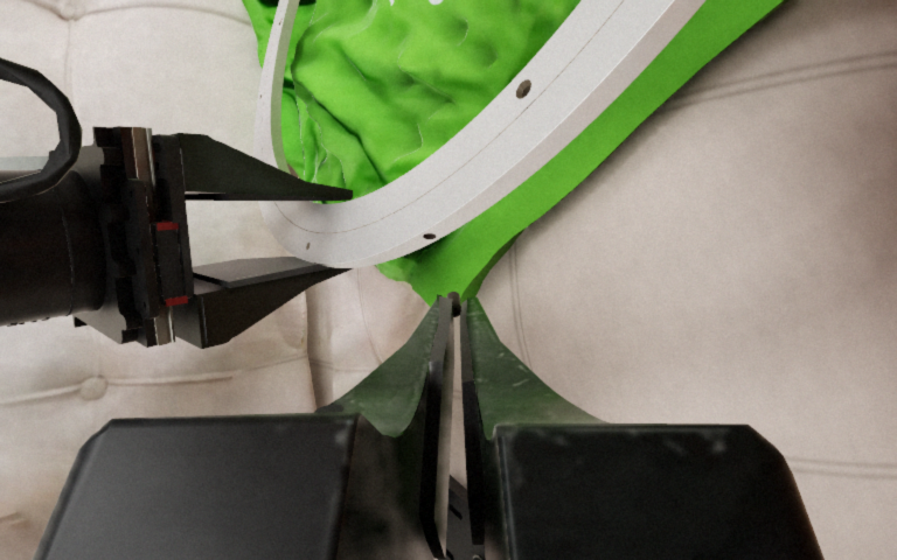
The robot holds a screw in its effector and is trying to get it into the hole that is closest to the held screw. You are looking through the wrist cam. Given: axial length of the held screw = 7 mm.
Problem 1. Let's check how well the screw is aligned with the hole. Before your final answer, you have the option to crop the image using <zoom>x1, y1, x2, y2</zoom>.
<zoom>390, 180, 550, 340</zoom>
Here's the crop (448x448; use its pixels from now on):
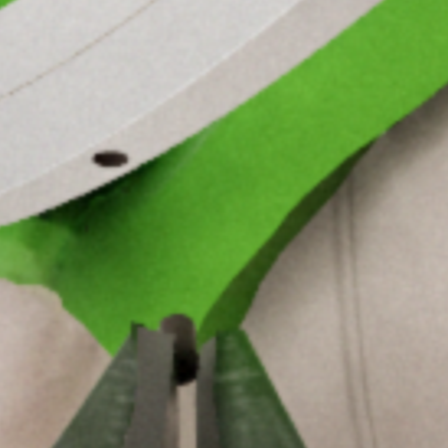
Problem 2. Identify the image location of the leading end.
x=176, y=327
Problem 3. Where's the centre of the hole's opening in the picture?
x=110, y=159
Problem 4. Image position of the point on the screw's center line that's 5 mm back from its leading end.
x=178, y=359
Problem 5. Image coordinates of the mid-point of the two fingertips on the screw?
x=181, y=322
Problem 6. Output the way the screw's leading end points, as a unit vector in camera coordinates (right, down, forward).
[-0.04, -0.67, 0.74]
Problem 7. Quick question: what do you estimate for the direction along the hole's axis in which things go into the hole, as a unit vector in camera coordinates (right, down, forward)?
[-0.01, -0.93, 0.37]
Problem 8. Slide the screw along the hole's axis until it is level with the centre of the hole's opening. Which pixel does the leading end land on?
x=173, y=145
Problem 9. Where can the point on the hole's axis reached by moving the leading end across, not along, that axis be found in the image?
x=110, y=338
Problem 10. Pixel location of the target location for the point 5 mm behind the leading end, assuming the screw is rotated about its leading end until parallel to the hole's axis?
x=177, y=369
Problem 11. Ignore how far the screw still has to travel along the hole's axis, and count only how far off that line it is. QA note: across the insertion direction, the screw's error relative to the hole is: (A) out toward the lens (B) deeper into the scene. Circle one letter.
A
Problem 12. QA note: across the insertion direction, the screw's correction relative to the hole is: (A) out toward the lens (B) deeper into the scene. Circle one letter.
B
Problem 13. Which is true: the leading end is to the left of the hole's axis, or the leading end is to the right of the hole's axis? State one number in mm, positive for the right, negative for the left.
7.5
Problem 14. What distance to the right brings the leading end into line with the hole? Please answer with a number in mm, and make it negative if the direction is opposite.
-7.5
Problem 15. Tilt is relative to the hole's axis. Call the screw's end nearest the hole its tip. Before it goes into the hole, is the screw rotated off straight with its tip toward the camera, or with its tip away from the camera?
It's rotated with its tip away from the camera.
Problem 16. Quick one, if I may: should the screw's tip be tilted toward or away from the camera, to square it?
Toward
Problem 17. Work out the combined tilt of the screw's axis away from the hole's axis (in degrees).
26 deg
